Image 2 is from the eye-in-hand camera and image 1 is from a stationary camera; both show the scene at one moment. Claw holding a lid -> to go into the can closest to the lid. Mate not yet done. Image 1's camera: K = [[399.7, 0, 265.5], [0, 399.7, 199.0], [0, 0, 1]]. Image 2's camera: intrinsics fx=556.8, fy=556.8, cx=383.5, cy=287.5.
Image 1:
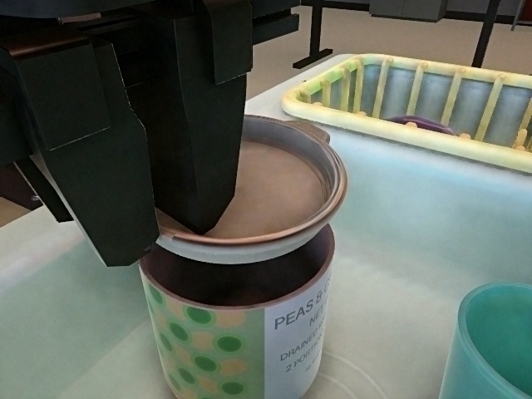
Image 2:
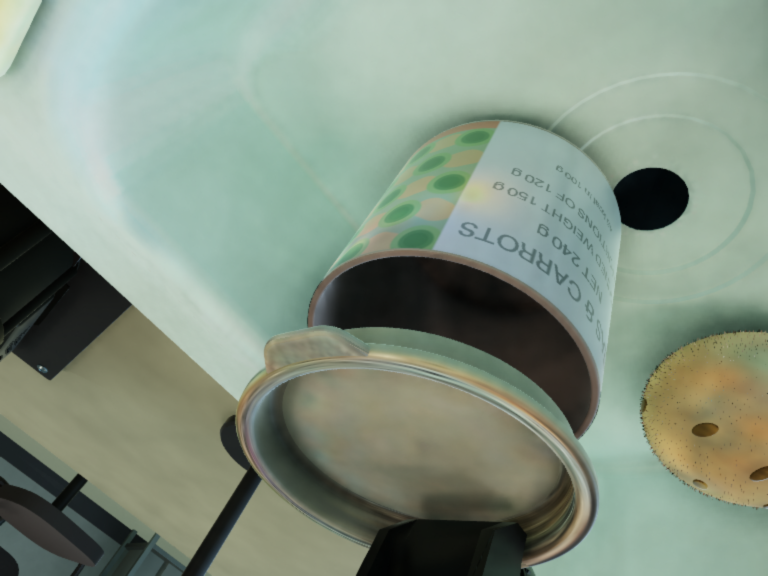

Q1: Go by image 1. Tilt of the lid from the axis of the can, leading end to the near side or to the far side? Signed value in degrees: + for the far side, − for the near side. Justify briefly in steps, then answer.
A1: If it were straight, the lid would be seen about 58° from end-on
It's seen about 52° from end-on
Its back end leans 58 - 52 = 6° to the near side, so its leading end points to the far side
Answer: 6
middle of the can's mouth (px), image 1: [237, 234]
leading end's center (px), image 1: [233, 191]
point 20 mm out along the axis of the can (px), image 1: [234, 181]
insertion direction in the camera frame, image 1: [0.00, 0.83, 0.55]
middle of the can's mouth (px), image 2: [440, 371]
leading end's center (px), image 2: [415, 438]
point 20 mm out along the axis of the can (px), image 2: [409, 450]
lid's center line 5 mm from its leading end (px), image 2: [409, 461]
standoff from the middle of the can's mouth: 16.8 mm
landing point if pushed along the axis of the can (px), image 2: [441, 373]
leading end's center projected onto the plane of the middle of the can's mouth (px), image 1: [235, 235]
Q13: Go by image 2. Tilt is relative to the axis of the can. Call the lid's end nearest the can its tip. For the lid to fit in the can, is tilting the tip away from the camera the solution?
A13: No
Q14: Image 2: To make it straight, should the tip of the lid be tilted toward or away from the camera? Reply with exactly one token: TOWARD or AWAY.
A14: TOWARD
